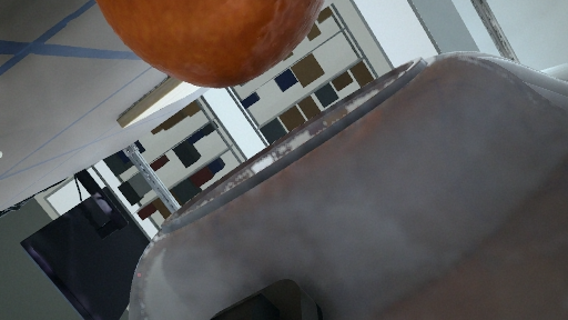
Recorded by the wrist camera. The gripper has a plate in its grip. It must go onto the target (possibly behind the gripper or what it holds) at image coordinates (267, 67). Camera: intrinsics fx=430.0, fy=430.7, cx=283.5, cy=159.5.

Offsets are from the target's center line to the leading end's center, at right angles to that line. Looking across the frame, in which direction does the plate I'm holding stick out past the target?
To the left.
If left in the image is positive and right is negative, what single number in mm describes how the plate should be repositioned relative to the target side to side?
-8 mm
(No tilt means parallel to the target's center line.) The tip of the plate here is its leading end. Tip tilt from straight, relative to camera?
5° away from the camera.
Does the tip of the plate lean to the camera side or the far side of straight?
It leans to the far side, by 5°.
